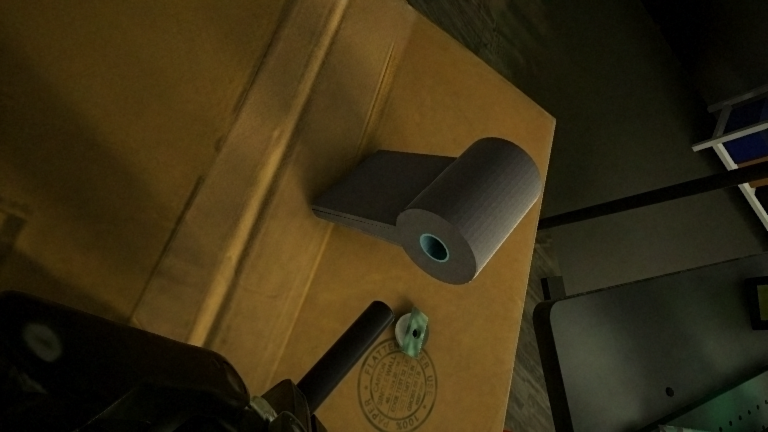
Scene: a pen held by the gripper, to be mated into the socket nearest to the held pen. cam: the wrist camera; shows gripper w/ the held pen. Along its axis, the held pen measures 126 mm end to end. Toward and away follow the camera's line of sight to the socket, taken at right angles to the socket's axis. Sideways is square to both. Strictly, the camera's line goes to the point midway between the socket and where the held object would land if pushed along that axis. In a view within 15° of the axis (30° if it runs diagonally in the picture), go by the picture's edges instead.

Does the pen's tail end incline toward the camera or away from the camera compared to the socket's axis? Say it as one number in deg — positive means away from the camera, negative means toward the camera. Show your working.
Leading end at (385, 308)
30 mm back along its center line: (332, 368)
If it were straight, that would be at (331, 368)
The difference has a component of 0.4 px toward the camera
At about 0.79 px/mm, that's 0.4 / 0.79 = 0.5 mm
Its tail end leans asin(0.5 / 30) = 1° that way, so its leading end points away from the camera
=> -1

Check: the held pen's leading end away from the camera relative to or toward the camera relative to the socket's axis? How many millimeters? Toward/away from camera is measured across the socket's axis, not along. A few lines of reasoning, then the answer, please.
Leading end at (385, 308), socket at (434, 248)
Gap along the axis ≈ 32.4 mm
Pushed straight in, it lands at (433, 255)
Its miss has a component of 5.8 px away from the camera
Scale that way ≈ 1.34 px/mm
Offset = 5.8 / 1.34 = 4.3 mm
=> 4.3 mm away

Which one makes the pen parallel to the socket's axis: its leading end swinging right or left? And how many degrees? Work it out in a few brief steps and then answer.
Leading end at (385, 308)
30 mm back along its center line: (332, 368)
If it were straight, that would be at (331, 368)
The difference has a component of 0.8 px right
At about 2.94 px/mm, that's 0.8 / 2.94 = 0.3 mm
Its tail end leans asin(0.3 / 30) = 1° that way, so its leading end points left
=> 1° right

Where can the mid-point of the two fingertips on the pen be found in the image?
(280, 423)

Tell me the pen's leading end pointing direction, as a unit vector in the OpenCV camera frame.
[0.61, -0.58, 0.55]

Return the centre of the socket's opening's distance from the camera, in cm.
19.2 cm

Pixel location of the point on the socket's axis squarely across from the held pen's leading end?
(385, 301)
